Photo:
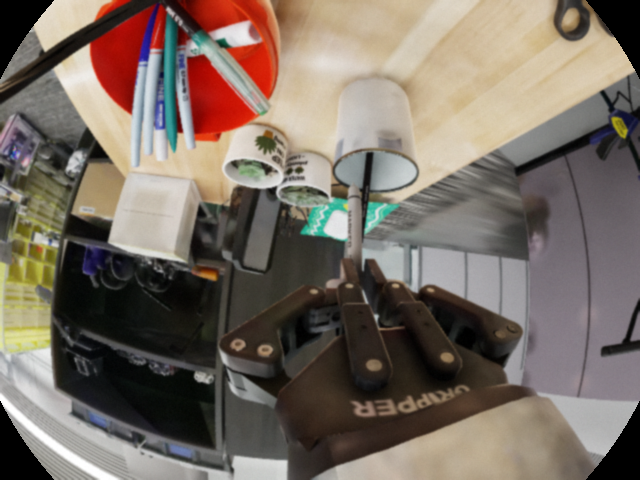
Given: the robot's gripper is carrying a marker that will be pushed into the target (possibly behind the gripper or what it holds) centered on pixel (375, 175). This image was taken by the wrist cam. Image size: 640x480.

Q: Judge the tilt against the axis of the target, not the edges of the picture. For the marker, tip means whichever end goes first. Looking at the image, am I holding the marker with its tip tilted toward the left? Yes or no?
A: Yes
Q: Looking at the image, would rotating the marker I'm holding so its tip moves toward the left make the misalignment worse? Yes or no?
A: Yes
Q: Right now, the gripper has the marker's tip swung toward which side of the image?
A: Left
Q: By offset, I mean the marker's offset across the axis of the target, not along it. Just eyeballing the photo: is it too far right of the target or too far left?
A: It's too far left.
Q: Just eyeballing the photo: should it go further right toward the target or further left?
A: It should go further right.
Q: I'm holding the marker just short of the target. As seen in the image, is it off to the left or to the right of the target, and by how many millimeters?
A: To the left, 19 mm
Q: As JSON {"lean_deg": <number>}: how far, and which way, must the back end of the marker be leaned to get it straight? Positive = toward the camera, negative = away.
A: {"lean_deg": -8.6}
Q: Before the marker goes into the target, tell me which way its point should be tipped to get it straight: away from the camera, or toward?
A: Toward
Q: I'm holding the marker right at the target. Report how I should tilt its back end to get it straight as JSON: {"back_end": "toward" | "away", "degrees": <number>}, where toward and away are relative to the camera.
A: {"back_end": "away", "degrees": 8.6}
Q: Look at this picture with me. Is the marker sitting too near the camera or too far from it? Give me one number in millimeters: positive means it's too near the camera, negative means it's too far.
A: +4 mm
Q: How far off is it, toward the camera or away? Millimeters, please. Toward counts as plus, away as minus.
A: +4 mm
